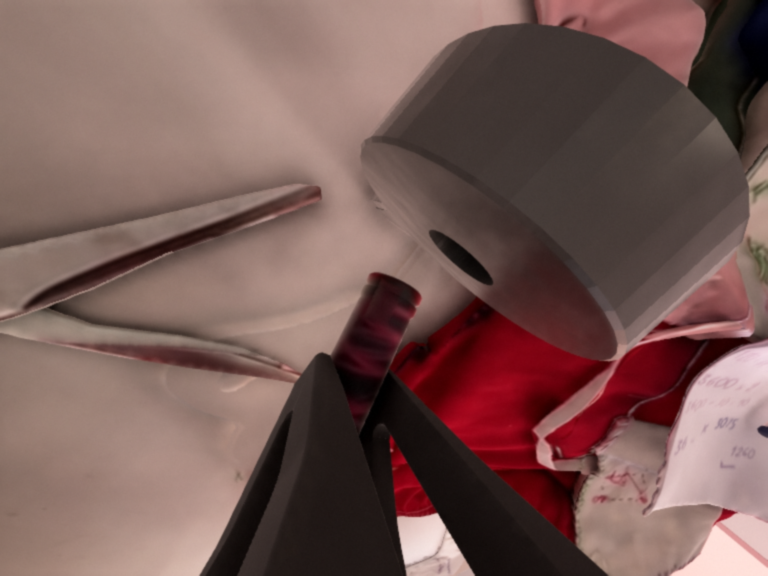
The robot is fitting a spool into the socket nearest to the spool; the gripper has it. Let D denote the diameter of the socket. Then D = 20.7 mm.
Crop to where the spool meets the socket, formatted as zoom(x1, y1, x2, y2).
zoom(270, 170, 530, 430)
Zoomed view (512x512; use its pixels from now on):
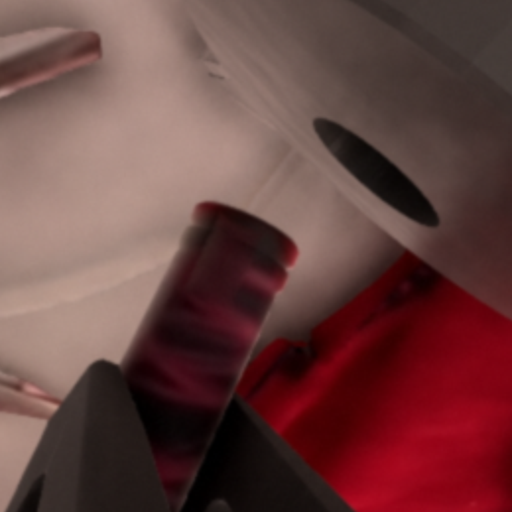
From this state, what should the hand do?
Swing the spool's back end 17.9° left and 13.6° farther from the camera, pivoting on its leading end. Move the spool 7.7 mm right and 8.4 mm closer to the camera. Then slide it straight in.
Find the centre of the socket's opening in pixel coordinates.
(372, 173)
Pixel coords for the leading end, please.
(249, 224)
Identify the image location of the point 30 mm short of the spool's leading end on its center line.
(161, 409)
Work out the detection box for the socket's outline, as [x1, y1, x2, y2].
[312, 117, 439, 227]
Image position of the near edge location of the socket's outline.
(391, 162)
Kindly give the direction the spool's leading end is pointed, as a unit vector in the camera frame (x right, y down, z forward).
[0.43, -0.89, 0.15]
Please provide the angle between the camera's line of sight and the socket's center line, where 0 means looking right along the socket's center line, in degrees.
78.0°
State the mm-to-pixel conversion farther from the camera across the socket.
1.8
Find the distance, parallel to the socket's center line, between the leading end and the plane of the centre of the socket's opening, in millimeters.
16.3 mm
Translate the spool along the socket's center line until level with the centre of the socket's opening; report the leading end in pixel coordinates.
(322, 145)
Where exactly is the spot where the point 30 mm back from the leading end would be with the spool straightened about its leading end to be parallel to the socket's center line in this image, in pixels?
(122, 361)
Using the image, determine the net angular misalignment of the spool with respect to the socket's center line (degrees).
22.3°
